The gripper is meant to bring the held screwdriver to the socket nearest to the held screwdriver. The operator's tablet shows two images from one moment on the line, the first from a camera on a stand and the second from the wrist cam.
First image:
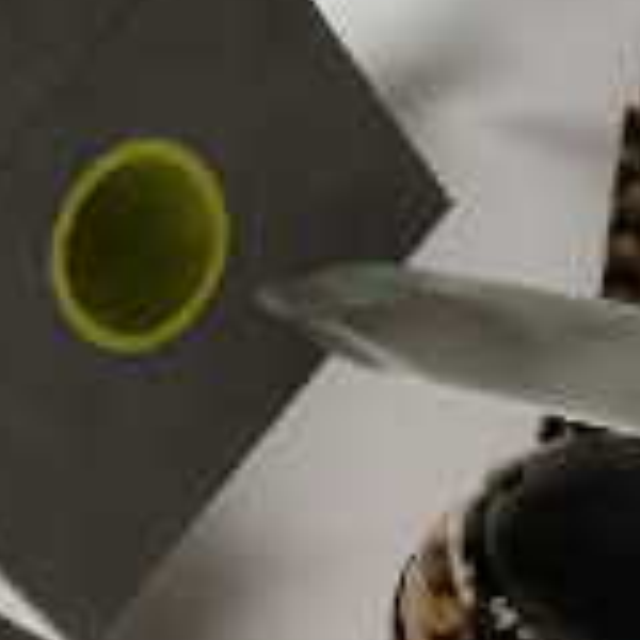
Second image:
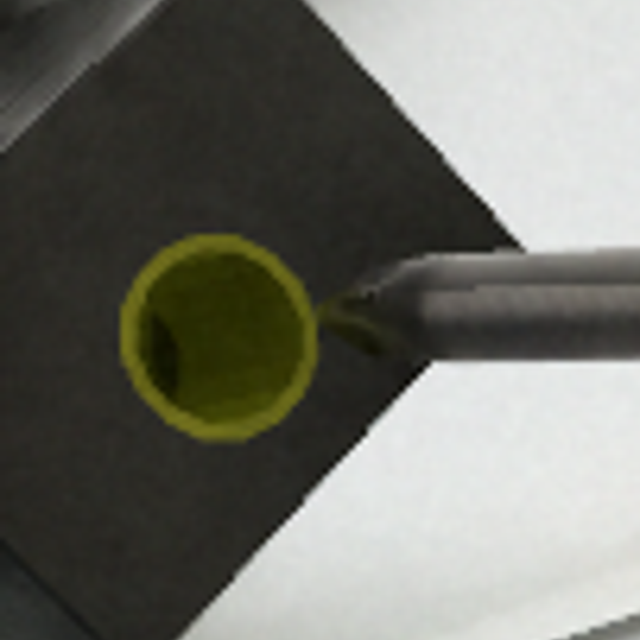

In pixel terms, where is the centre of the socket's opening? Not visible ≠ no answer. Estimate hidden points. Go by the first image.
[141, 247]

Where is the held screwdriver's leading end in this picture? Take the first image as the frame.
[262, 293]

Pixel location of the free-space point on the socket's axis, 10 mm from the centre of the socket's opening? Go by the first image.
[255, 291]

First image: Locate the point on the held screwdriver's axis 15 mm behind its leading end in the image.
[463, 334]

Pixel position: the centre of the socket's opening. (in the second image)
[221, 336]

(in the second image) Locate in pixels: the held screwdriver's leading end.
[316, 313]

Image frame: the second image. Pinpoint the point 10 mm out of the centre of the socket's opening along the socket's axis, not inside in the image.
[311, 314]

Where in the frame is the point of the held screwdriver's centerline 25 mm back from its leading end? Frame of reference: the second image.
[564, 306]

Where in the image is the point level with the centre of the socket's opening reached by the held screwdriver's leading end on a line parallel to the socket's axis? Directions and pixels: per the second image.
[220, 337]

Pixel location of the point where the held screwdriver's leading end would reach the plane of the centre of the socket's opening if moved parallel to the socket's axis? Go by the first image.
[141, 246]

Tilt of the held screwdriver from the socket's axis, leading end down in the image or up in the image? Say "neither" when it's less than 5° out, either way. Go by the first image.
down

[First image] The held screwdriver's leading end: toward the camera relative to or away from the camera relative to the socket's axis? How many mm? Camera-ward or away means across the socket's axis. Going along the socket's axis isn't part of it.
0.0 mm

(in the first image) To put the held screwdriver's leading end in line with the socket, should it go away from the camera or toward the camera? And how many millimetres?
0.0 mm
